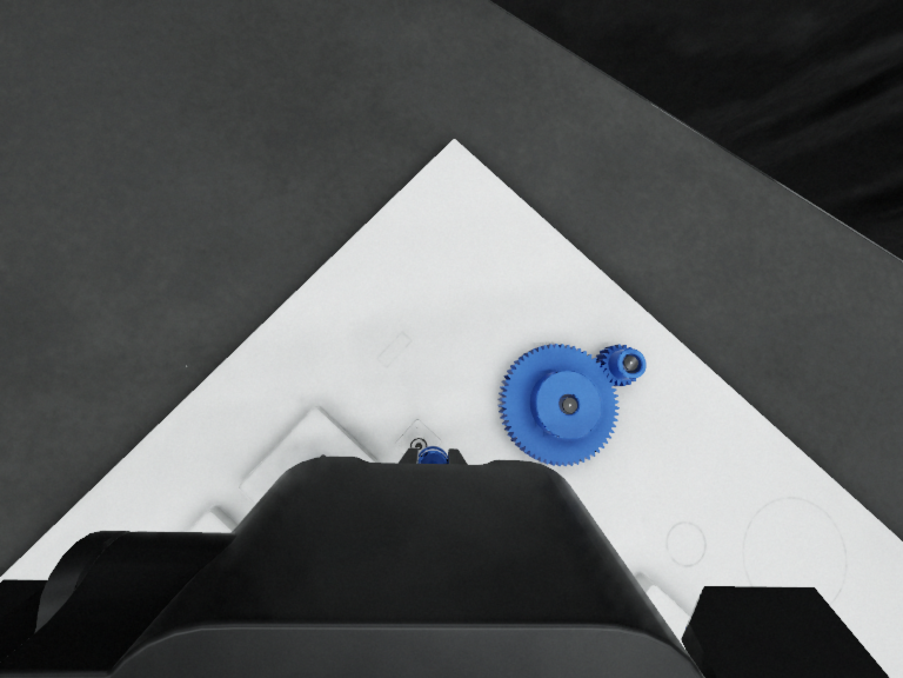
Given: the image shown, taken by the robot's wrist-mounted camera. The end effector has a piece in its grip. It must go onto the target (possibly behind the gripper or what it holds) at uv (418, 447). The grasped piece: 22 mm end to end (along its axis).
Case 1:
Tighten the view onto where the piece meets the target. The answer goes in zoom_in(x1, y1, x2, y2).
zoom_in(380, 390, 500, 510)
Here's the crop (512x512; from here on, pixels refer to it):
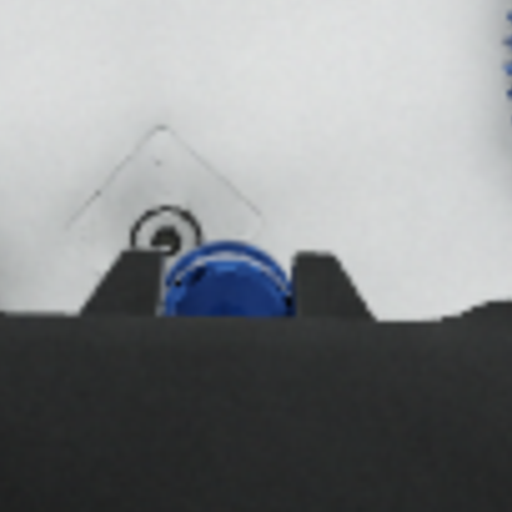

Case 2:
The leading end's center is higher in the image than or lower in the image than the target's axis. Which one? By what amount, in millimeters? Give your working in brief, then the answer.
Leading end at [226, 310], target at [166, 244]
Gap along the axis ≈ 16.1 mm
Pushed straight on, it lands at [219, 287]
Its miss has a component of 43.3 px toward the bottom of the picture
Scale that way ≈ 9.25 px/mm
Offset = 43.3 / 9.25 = 4.7 mm
So: lower, 4.7 mm

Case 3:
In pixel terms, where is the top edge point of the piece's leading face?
[227, 238]

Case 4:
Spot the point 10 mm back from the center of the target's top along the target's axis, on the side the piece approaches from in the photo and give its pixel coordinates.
[168, 256]

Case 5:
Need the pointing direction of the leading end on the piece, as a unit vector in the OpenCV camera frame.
[-0.04, 0.17, 0.99]
